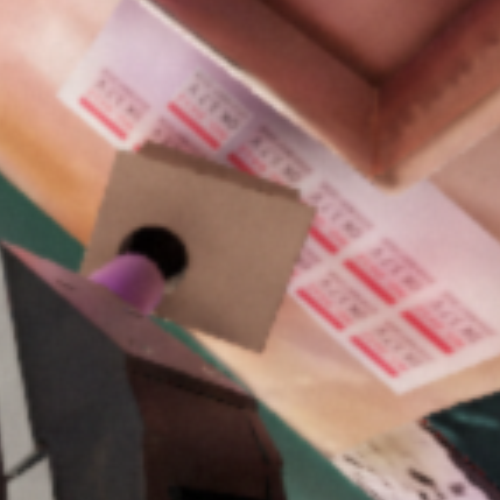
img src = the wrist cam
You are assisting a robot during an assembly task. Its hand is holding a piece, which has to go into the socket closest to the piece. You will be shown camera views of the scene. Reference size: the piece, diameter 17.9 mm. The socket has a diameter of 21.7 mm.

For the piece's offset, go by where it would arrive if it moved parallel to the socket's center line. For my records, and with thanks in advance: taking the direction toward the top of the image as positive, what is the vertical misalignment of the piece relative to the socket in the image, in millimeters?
-5.5 mm
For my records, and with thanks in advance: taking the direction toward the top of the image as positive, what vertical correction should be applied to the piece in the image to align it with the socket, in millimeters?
+5.5 mm
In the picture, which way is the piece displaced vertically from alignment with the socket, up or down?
Down
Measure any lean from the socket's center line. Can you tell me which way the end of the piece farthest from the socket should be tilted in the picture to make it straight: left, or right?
Right
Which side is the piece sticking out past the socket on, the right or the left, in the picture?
left
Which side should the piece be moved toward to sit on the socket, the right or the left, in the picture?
right
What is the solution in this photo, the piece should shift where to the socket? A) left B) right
B
